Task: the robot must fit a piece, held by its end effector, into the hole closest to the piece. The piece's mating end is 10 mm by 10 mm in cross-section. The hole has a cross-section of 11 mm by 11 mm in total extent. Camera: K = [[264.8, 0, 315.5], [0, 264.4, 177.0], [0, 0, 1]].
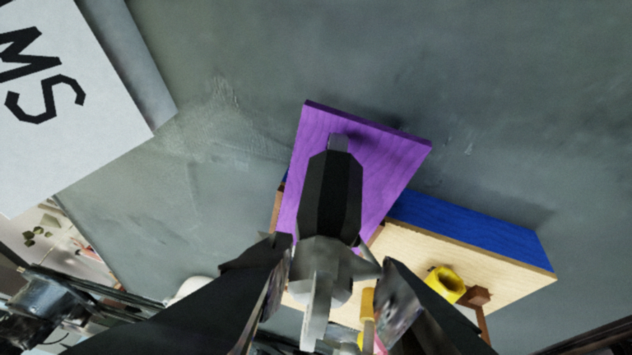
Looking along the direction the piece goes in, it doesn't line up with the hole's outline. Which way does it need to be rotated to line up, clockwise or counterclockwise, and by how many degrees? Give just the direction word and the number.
clockwise 6
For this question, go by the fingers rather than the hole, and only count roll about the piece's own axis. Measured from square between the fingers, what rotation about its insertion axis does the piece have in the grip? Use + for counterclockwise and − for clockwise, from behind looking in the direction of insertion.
7°
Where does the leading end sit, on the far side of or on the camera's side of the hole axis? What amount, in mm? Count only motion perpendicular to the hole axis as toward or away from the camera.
camera's side, 7.4 mm
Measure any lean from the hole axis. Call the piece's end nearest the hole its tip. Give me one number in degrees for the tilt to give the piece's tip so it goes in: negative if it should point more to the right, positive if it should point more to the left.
-6°
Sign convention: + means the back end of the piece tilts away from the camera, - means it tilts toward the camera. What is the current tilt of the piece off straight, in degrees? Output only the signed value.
+6
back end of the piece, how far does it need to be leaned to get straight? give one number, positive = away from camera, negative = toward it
-6°
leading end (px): (338, 137)
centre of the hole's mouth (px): (337, 144)
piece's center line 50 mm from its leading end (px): (328, 213)
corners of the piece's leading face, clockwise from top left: (332, 130), (347, 133), (344, 144), (330, 142)
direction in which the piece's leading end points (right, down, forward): [0.14, -0.75, 0.65]
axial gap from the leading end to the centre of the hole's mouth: 3.9 mm
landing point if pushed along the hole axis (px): (339, 134)
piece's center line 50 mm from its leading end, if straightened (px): (319, 203)
